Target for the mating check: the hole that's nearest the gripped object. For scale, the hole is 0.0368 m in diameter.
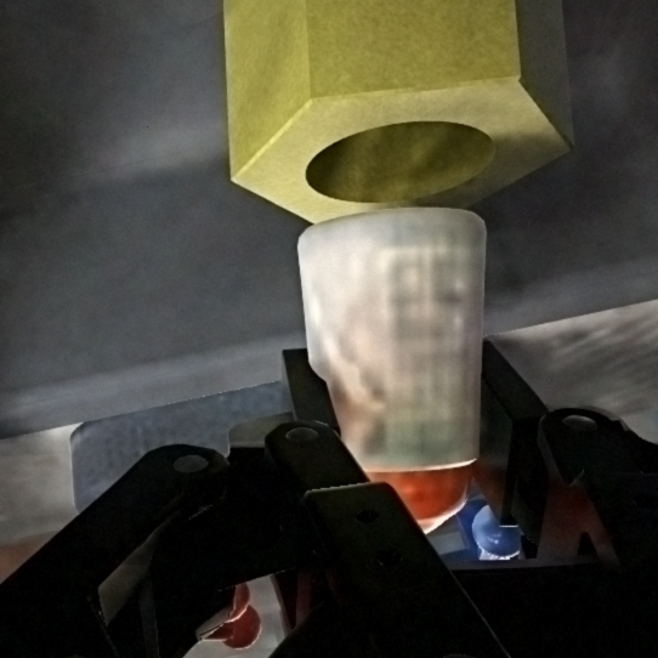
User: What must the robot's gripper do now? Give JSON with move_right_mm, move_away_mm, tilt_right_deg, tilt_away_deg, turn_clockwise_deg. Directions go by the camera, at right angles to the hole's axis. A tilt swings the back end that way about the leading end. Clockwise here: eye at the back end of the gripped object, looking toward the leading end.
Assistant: {"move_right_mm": 2.4, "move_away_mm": 5.9, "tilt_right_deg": 2, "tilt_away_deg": -10, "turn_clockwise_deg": 0}
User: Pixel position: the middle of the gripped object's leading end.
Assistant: [389, 224]
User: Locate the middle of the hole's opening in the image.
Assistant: [397, 166]
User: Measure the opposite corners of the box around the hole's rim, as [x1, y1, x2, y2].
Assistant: [305, 120, 494, 202]
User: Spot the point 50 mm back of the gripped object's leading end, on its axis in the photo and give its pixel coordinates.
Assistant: [397, 482]
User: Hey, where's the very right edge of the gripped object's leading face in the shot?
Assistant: [483, 215]
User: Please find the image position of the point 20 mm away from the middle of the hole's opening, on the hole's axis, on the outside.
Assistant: [404, 263]
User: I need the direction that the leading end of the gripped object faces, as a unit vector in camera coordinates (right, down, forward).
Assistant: [-0.05, -1.00, -0.07]
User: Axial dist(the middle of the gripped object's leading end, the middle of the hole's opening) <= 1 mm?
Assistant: No
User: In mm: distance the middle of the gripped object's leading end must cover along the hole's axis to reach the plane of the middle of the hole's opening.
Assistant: 14 mm
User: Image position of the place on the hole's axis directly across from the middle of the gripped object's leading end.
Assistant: [402, 232]
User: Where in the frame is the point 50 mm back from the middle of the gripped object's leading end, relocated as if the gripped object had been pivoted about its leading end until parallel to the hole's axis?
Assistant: [405, 484]
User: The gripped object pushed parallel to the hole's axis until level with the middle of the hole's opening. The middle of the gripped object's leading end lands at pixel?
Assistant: [384, 155]
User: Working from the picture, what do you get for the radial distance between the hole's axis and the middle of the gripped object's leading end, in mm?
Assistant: 6 mm
